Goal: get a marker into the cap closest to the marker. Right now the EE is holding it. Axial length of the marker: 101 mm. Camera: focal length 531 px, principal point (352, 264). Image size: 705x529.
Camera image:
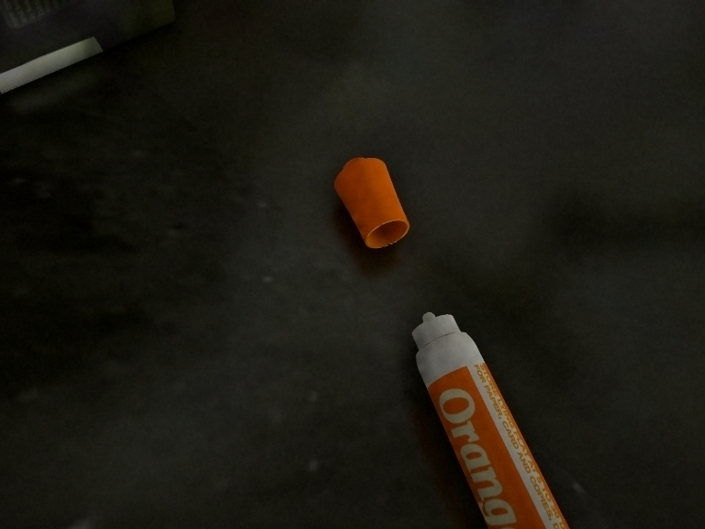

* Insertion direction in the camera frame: [-0.35, -0.82, 0.45]
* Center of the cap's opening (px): (387, 234)
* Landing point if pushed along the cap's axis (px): (386, 230)

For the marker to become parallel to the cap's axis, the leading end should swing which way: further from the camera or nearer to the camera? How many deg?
Nearer, 1 degree
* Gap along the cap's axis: 29.4 mm
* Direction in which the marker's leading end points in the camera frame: [-0.35, -0.82, 0.46]
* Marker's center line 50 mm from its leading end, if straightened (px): (512, 493)

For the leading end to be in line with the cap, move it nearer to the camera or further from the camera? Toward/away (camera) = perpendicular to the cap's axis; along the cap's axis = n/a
Further

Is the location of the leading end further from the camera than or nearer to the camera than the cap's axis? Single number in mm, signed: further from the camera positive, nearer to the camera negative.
-2.5
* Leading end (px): (426, 313)

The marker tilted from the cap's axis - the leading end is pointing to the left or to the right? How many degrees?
0 degrees
